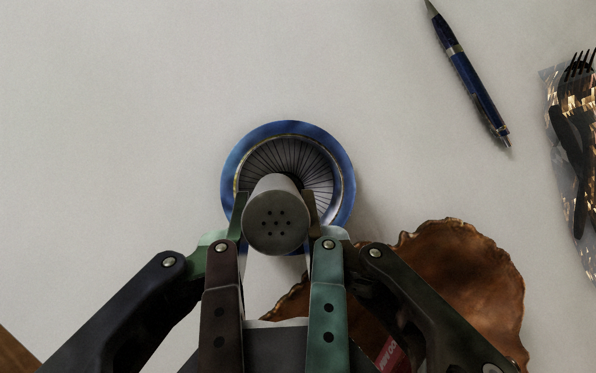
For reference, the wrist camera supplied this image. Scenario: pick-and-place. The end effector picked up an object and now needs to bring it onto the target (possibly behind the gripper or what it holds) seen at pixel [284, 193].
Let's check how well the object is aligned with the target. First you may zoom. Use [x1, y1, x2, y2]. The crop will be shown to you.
[230, 150, 330, 250]
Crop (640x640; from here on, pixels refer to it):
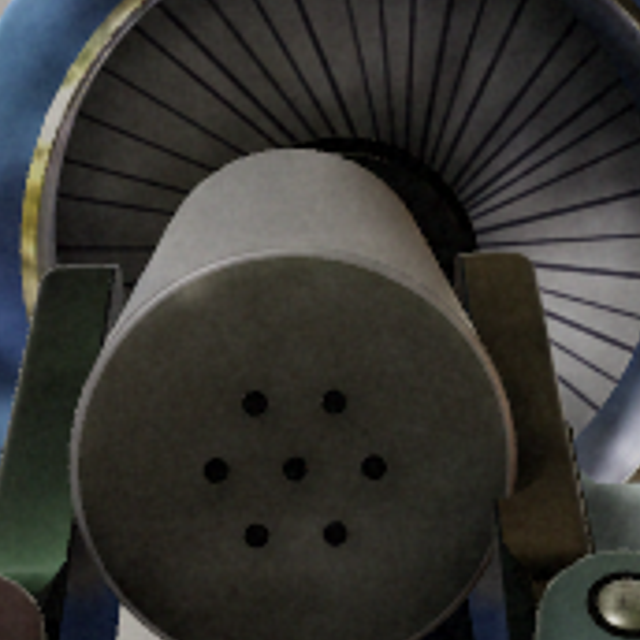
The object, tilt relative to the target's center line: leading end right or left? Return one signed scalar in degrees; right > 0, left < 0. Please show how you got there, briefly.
Leading end at (293, 285)
50 mm back along its center line: (294, 380)
If it were straight, that would be at (325, 359)
The difference has a component of 31.0 px left
At about 11.61 px/mm, that's 31.0 / 11.61 = 2.7 mm
Its back end leans asin(2.7 / 50) = 3° that way, so its leading end points right
=> 3
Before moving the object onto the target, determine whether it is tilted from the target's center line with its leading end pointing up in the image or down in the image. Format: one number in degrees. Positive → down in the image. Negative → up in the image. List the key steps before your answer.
Leading end at (293, 285)
50 mm back along its center line: (294, 380)
If it were straight, that would be at (325, 359)
The difference has a component of 20.3 px down in the image
At about 11.45 px/mm, that's 20.3 / 11.45 = 1.8 mm
Its back end leans asin(1.8 / 50) = 2° that way, so its leading end points up in the image
=> -2
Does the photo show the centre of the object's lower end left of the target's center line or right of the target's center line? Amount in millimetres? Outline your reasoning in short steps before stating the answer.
Leading end at (293, 285), target at (348, 282)
Gap along the axis ≈ 2.2 mm
Pushed straight on, it lands at (292, 282)
Its miss has a component of 56.0 px left
Scale that way ≈ 8.6 px/mm
Offset = 56.0 / 8.6 = 6.5 mm
=> Left, 6.5 mm
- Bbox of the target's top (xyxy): [221, 156, 472, 406]
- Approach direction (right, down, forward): [-0.14, -0.10, 0.99]
